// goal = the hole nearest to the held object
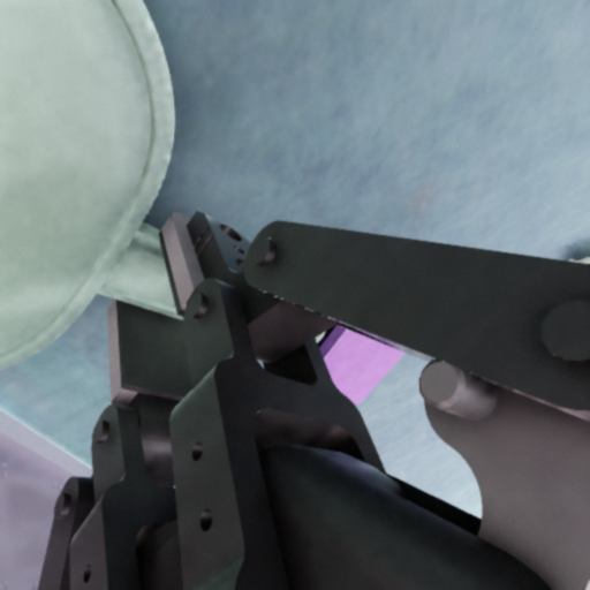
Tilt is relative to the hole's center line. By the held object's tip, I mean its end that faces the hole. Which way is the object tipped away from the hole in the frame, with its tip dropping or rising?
dropping
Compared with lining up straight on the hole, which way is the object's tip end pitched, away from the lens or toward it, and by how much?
Away from the lens, 3°
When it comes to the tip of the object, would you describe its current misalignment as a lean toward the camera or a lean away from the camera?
Away
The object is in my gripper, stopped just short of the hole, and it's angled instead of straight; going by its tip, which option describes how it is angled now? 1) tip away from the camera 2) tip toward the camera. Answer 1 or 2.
1
